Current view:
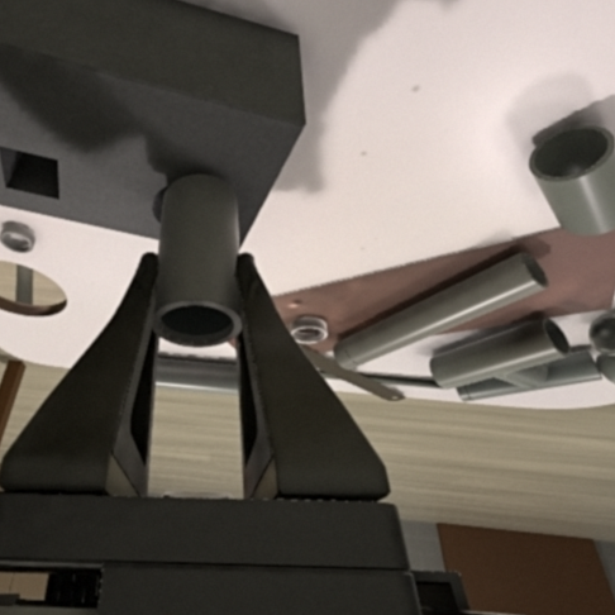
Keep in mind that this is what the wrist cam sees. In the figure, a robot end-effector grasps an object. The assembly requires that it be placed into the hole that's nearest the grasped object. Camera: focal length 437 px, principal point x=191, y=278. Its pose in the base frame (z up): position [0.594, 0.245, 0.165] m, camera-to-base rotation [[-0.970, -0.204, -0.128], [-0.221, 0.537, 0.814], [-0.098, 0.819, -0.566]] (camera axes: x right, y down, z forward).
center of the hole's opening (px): x=189, y=210
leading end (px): x=200, y=202
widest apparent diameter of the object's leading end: 74 px
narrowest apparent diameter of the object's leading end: 55 px
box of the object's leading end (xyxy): [163, 173, 237, 228]
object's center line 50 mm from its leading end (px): x=196, y=325
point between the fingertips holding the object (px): x=198, y=262
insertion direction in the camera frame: [0.10, -0.82, 0.57]
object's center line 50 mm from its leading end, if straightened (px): x=185, y=328
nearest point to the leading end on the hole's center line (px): x=188, y=218
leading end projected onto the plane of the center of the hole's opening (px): x=200, y=195
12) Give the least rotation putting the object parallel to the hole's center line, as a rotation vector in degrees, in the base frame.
[-3, 3, 0]
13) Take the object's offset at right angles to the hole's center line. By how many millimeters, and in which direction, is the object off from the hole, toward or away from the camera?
9 mm toward the camera
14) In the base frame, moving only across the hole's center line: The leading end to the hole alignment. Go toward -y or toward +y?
+y
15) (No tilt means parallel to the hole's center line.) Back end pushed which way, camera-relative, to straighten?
Away from the camera.
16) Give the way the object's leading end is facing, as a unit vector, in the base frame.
[0.05, 0.06, -1.00]
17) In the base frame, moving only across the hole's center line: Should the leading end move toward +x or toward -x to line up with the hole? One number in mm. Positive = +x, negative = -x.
2
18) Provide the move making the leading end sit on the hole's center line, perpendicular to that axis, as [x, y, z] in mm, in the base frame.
[2.3, 8.9, 0.0]
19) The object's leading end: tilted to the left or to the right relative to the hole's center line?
left
